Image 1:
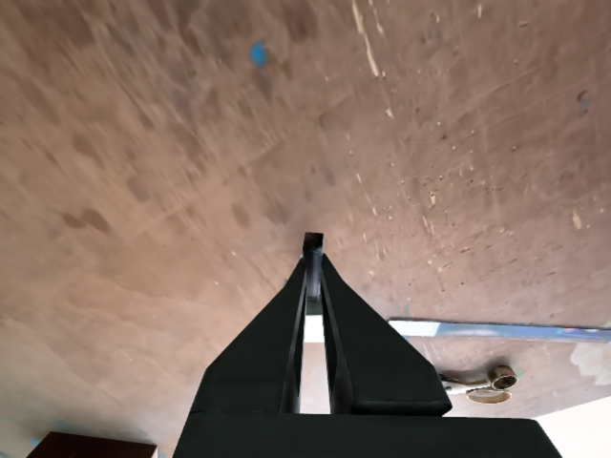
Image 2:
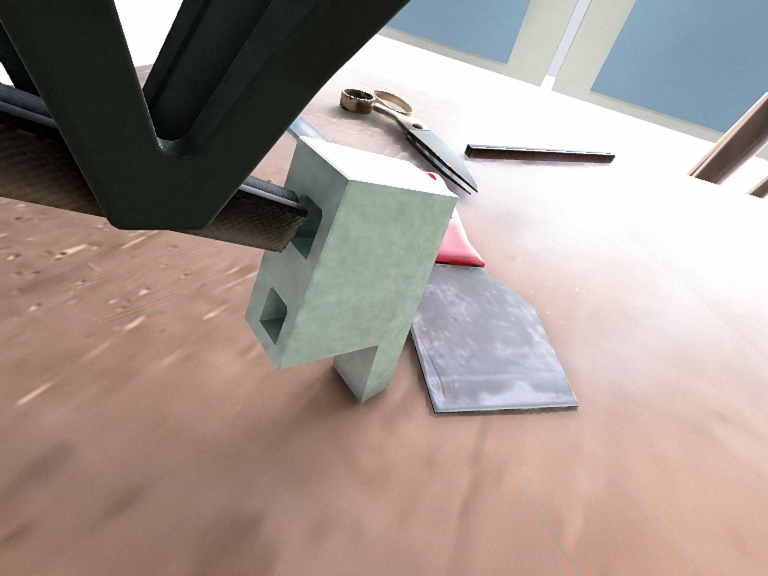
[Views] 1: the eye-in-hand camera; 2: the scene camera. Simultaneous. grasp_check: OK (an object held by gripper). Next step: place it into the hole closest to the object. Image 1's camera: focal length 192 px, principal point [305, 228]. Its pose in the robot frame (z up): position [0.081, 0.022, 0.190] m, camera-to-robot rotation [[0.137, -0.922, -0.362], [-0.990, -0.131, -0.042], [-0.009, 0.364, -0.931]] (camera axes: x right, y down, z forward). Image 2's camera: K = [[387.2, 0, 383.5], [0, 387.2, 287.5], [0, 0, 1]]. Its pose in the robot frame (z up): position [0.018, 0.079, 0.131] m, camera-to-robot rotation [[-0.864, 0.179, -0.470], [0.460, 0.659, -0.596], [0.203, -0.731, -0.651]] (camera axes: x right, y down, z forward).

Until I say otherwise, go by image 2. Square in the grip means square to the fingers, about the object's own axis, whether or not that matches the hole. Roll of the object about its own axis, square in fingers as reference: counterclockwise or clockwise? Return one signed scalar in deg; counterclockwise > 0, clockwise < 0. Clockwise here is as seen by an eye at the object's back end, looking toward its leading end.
-7
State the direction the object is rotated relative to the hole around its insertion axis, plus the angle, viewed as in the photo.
clockwise, 8°
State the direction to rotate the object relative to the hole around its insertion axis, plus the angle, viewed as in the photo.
counterclockwise, 8°
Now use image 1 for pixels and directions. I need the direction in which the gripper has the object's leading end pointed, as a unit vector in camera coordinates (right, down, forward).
[0.03, 0.64, 0.77]
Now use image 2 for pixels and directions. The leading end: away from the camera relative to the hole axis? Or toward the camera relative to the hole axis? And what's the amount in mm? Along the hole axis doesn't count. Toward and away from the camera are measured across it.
1.3 mm away
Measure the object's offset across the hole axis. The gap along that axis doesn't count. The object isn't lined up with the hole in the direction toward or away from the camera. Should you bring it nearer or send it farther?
Nearer
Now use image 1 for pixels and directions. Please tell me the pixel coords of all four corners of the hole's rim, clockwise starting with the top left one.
[303, 286], [317, 286], [318, 301], [303, 302]
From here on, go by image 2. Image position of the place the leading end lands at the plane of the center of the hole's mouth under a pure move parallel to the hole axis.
[301, 221]
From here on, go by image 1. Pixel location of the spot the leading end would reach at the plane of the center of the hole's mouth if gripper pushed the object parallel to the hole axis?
[313, 293]
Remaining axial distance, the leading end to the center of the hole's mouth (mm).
3.9 mm
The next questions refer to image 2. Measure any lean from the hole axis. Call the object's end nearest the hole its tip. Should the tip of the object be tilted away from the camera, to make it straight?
No
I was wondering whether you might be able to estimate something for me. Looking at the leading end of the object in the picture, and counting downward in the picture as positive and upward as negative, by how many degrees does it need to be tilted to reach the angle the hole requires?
-11°
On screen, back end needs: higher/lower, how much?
Lower, 11°
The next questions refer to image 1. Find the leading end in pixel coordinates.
[313, 290]
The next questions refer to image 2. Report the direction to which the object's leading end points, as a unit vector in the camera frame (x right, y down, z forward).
[0.58, 0.10, 0.81]
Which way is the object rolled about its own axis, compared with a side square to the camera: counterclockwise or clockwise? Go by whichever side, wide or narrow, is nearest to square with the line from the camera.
Clockwise
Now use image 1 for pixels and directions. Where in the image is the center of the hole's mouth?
[310, 293]
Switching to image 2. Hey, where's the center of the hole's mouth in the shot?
[304, 225]
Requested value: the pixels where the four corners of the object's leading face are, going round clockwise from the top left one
[292, 188], [309, 214], [281, 253], [266, 227]
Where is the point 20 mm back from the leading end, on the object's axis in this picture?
[203, 194]
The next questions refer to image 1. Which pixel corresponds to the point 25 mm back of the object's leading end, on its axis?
[313, 274]
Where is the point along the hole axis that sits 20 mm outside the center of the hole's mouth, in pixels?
[310, 275]
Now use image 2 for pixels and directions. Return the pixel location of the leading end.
[286, 221]
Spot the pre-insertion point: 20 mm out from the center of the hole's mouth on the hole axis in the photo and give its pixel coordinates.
[218, 221]
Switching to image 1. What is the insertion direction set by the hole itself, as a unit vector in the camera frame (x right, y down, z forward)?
[0.02, 0.80, 0.60]
